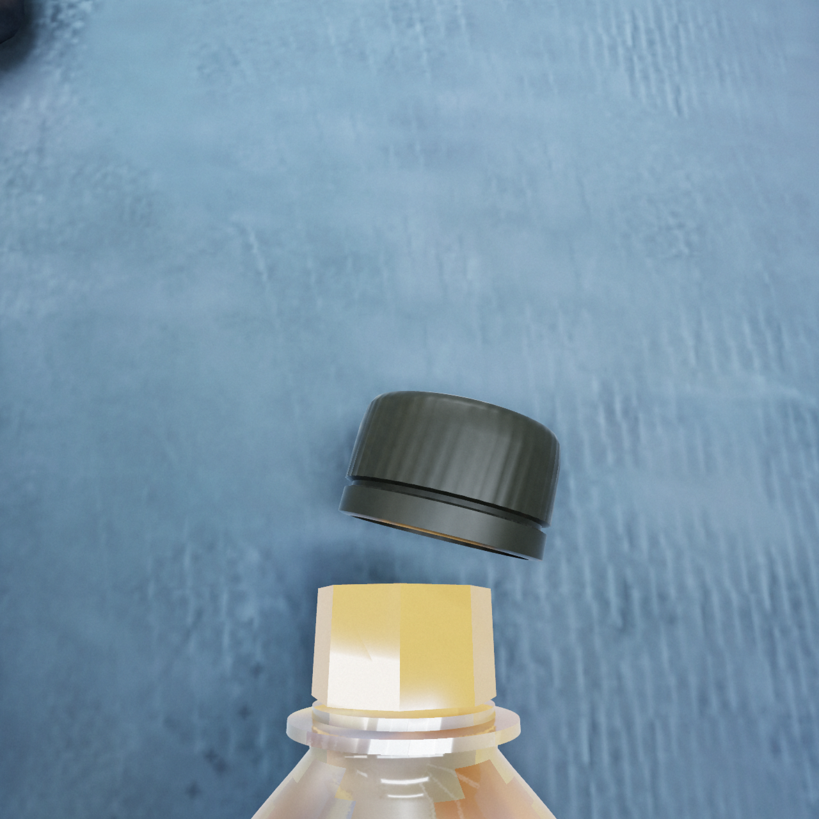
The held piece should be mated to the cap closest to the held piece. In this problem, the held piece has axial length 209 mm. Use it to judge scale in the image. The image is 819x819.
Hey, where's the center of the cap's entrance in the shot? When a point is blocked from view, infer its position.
(437,537)

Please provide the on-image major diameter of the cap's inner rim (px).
184

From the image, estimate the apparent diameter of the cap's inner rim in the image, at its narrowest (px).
5

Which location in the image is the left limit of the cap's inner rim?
(349,515)

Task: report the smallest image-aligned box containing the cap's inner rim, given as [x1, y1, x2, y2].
[350, 515, 529, 559]

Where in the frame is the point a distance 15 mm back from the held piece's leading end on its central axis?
(404,709)

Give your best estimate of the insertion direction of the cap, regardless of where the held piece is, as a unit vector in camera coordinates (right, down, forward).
[0.23, -0.94, 0.24]

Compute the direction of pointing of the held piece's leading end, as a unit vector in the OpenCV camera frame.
[0.00, -0.93, 0.37]

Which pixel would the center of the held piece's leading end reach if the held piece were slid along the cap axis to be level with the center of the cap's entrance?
(416,532)

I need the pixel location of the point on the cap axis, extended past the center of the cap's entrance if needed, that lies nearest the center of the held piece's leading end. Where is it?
(425,594)

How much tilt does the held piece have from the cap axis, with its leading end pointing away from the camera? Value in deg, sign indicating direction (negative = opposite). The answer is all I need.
7

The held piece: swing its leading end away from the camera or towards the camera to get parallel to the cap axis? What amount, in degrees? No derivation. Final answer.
7° towards

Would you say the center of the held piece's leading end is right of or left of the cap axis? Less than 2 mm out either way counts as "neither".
Left

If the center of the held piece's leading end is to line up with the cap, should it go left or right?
Right

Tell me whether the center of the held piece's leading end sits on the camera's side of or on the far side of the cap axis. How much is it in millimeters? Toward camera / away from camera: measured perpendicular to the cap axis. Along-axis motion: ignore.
Hard to tell from this view: probably between 9 mm to the camera's side and 10 mm to the far side. I'd look again from closer, or from another side.
